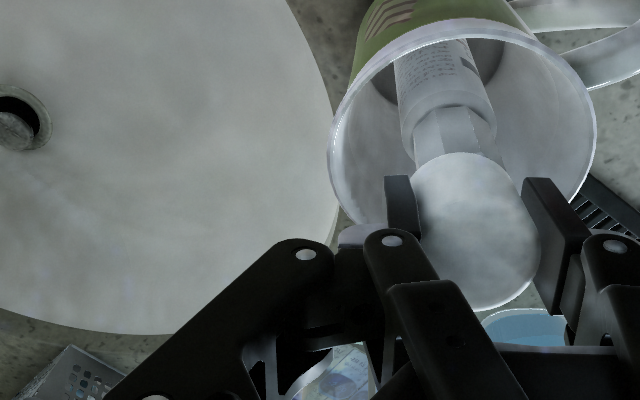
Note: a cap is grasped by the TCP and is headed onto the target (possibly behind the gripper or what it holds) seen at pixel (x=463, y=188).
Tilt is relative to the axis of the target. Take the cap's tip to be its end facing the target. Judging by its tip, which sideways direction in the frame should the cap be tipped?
Right

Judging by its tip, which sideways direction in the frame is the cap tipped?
Left

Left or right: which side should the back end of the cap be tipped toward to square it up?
Left

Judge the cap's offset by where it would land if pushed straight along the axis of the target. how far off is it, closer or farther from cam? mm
closer, 5 mm

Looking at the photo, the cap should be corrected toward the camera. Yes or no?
No

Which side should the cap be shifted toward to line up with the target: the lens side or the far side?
the far side

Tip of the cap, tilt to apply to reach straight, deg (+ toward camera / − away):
12°

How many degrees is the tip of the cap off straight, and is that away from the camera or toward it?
12°, away from the camera

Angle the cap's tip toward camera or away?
toward

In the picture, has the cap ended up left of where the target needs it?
Yes

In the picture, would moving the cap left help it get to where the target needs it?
No

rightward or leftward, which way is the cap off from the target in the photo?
leftward
